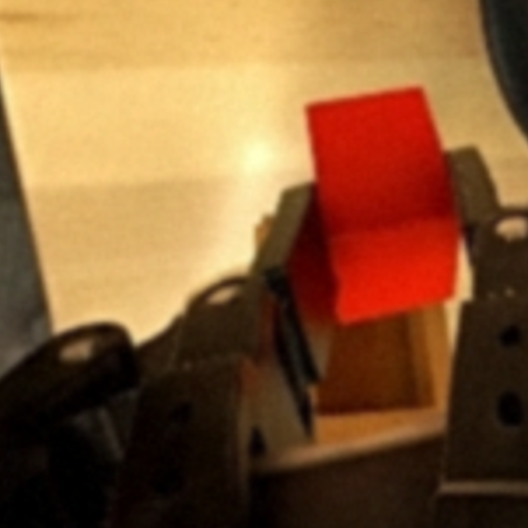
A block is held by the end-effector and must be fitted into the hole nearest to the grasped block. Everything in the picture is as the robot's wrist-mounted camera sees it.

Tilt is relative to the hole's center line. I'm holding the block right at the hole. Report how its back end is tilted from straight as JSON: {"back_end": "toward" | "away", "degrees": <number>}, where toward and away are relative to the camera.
{"back_end": "toward", "degrees": 5}

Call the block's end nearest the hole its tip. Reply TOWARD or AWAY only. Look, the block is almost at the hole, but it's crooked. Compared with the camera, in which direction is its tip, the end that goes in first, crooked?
AWAY

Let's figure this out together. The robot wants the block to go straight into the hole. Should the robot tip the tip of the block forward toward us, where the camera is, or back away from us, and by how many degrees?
Forward toward us, 5 degrees.

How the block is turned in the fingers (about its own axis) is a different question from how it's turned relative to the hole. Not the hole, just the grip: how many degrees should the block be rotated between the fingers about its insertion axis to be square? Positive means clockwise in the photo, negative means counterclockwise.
5°

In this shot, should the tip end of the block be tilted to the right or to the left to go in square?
It should be tilted to the left.

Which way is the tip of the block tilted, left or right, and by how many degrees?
Right, 8 degrees

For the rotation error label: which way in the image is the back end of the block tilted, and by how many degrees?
Left, 8°

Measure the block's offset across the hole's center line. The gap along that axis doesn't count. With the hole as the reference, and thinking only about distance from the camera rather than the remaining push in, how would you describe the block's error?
Further from the camera than the target

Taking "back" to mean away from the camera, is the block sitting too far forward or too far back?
too far back

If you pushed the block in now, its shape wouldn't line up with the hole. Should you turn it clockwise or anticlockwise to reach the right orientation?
Turn it clockwise.
